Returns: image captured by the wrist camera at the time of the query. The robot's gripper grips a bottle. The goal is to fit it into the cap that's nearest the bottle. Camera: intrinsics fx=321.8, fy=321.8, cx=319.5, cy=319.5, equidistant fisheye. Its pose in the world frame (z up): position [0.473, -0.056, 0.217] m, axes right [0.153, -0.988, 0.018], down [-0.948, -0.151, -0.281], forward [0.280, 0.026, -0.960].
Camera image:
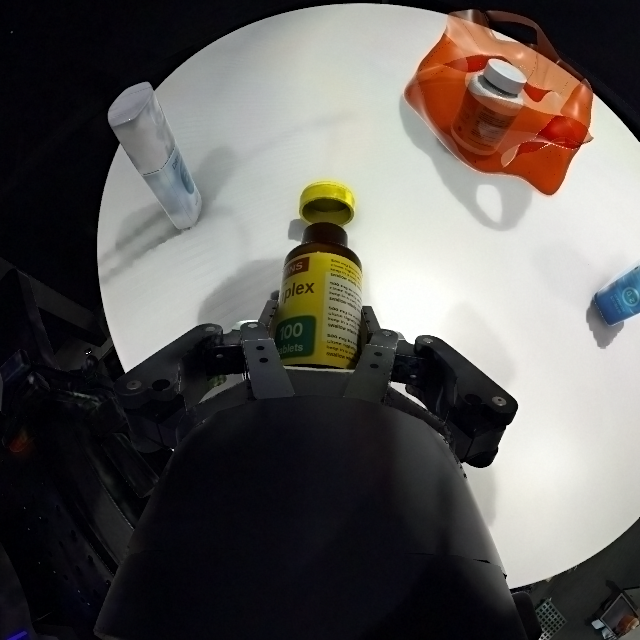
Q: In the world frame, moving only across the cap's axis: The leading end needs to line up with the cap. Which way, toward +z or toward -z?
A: -z

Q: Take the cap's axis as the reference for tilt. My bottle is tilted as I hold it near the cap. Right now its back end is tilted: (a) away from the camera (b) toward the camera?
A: b

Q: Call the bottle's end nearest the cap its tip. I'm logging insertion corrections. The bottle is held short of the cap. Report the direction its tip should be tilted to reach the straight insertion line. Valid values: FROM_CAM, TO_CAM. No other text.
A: TO_CAM

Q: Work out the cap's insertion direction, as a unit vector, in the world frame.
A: [1.00, 0.10, 0.00]

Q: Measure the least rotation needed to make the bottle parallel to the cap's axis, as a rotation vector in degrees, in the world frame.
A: [1, -11, 0]

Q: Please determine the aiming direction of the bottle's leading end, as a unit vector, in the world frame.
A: [0.98, 0.09, -0.19]
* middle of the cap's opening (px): (326, 213)
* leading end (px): (324, 238)
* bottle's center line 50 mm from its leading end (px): (320, 301)
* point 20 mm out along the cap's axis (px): (325, 236)
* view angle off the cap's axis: 54.8 degrees
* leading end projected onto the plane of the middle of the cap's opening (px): (326, 211)
